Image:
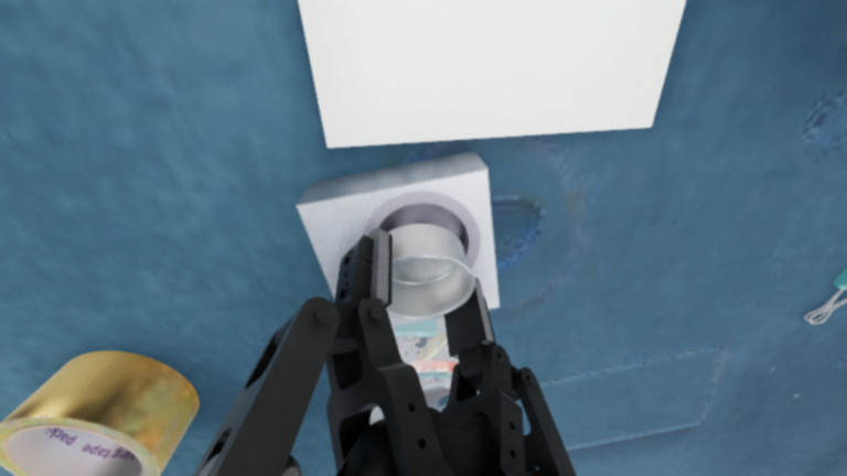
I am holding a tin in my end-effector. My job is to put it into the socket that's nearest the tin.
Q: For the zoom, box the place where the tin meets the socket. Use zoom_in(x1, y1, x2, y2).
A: zoom_in(320, 170, 500, 350)
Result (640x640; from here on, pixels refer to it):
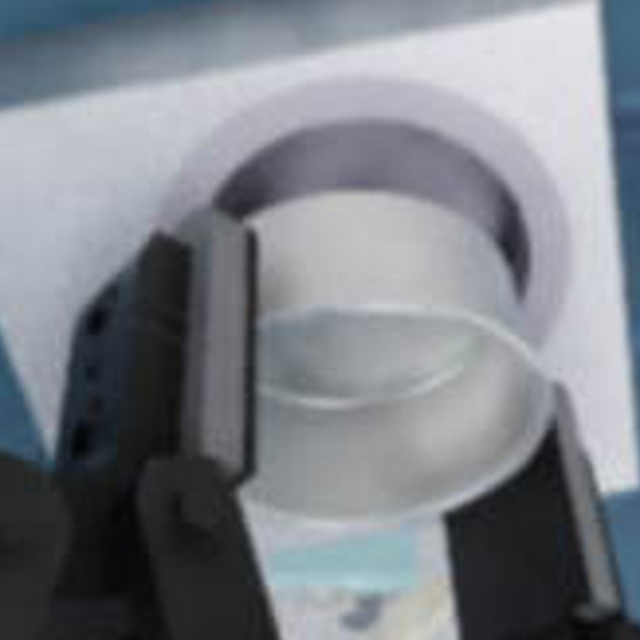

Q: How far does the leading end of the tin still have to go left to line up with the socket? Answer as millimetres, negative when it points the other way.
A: -2.6

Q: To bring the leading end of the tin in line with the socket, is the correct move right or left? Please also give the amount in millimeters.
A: Right, 2.6 mm

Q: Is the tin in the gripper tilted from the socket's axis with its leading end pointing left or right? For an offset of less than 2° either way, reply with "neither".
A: neither

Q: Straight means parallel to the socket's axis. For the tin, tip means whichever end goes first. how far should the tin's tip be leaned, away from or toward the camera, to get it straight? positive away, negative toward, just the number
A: +18°

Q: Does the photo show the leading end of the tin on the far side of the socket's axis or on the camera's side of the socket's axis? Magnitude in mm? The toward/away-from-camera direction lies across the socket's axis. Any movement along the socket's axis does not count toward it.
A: Far side, 0.8 mm

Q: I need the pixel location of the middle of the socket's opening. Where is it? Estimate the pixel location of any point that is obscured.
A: [362, 273]

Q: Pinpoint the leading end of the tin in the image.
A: [347, 305]

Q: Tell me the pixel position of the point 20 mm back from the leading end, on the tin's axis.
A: [357, 421]

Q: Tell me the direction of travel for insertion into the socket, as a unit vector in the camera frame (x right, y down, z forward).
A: [-0.05, -0.48, 0.87]

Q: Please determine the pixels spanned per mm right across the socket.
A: 6.8

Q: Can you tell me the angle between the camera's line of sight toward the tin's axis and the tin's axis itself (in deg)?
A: 50°

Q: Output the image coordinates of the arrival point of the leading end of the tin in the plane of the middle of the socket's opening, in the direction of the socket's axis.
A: [345, 279]

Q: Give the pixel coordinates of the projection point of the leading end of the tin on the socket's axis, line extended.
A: [365, 298]
